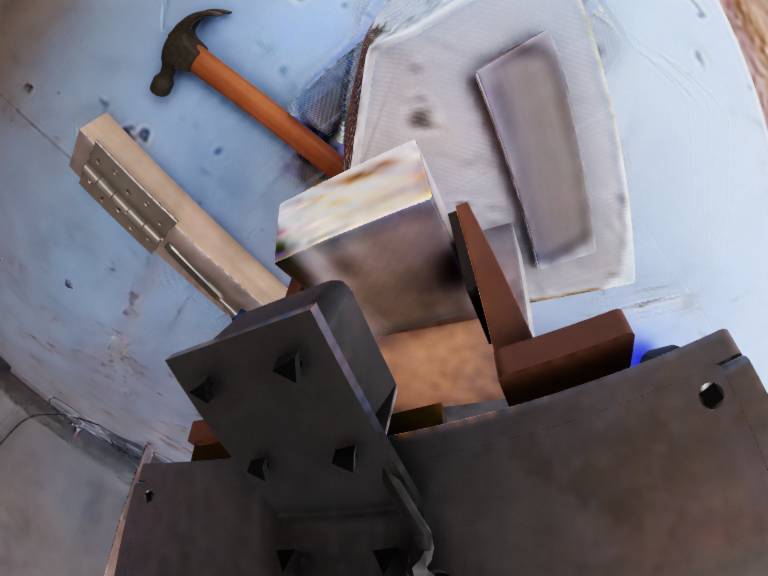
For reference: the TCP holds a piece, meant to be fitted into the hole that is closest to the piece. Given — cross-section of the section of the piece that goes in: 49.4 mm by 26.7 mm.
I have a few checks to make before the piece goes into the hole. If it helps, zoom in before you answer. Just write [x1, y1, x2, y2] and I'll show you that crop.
[270, 80, 610, 420]
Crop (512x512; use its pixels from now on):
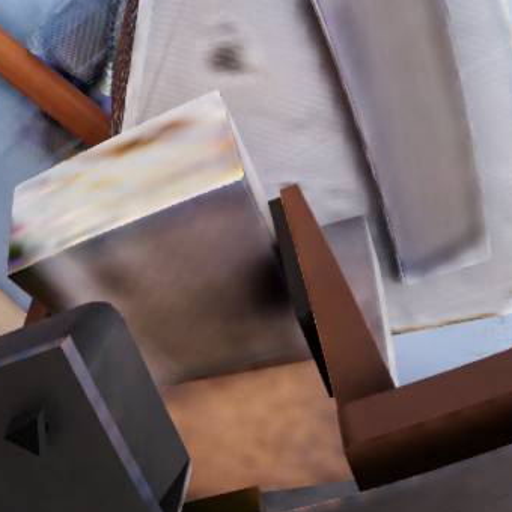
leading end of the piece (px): [223, 332]
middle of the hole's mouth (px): [236, 335]
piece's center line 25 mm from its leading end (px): [190, 287]
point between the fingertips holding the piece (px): [182, 279]
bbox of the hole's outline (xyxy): [143, 277, 329, 393]
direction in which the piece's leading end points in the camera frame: [0.40, 0.47, 0.79]
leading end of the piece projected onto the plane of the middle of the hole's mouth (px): [229, 343]
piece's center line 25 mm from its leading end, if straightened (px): [186, 266]
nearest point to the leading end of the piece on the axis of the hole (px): [230, 324]
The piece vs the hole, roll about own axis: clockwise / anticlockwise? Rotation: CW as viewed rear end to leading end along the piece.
anticlockwise
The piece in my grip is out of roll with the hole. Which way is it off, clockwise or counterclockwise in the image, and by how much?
Counterclockwise, by 9°.
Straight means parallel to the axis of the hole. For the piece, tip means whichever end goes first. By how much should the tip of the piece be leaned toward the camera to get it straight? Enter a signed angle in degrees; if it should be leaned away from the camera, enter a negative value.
18°
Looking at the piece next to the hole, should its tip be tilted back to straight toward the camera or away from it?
Its tip should be tilted back toward the camera.
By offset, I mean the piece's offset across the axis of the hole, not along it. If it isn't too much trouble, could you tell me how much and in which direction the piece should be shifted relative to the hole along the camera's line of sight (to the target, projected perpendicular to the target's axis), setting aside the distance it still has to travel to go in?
2 mm away from the camera
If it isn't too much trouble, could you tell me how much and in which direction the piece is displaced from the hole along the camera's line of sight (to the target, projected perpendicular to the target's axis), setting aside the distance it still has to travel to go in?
2 mm toward the camera
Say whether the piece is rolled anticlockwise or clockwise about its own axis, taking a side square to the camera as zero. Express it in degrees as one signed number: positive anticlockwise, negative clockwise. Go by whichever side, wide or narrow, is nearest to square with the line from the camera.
-22
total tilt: 18°
